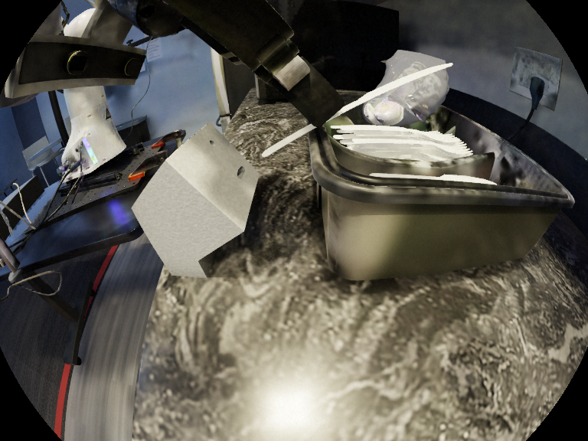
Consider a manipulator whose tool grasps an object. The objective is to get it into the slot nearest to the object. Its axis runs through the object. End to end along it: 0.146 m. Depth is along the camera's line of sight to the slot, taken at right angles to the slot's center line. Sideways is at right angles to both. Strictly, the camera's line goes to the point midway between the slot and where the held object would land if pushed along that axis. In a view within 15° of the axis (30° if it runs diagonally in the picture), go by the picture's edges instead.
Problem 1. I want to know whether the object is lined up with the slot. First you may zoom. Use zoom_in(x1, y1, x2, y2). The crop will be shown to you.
zoom_in(230, 110, 340, 220)
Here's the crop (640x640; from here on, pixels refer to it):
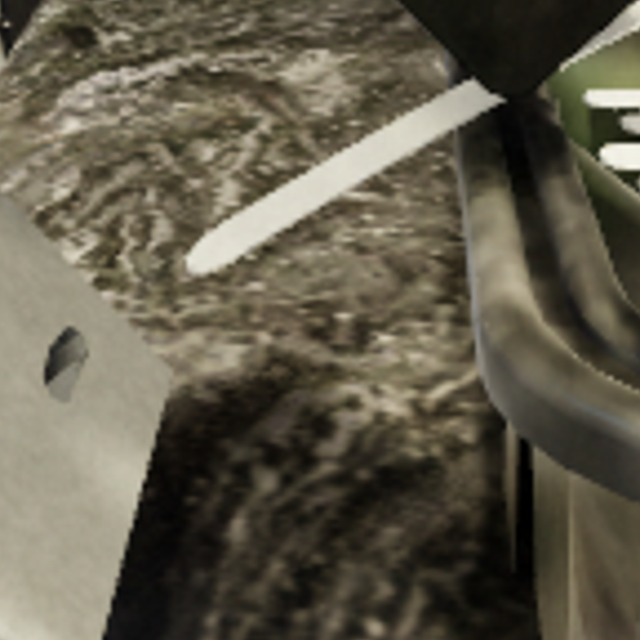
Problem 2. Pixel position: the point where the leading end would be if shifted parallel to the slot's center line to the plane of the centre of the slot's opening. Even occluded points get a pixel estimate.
(63, 362)
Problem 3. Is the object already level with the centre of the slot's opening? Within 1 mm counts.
no
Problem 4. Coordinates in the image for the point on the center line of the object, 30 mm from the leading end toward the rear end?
(433, 116)
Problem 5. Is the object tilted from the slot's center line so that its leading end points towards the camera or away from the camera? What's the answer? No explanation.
towards
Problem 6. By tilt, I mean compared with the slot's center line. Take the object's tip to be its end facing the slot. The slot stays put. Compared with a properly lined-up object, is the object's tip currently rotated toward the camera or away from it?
The tip is rotated 9° toward the camera.
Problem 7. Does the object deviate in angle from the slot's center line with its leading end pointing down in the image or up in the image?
up
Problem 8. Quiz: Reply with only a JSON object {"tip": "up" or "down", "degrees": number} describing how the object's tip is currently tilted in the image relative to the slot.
{"tip": "up", "degrees": 4}
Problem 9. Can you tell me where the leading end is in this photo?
(189, 264)
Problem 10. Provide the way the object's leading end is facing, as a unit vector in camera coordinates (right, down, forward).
[-0.86, 0.46, 0.23]
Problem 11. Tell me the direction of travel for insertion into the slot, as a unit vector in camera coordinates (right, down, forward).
[-0.80, 0.46, 0.39]
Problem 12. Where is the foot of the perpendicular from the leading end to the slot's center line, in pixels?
(190, 263)
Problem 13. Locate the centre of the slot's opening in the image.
(64, 361)
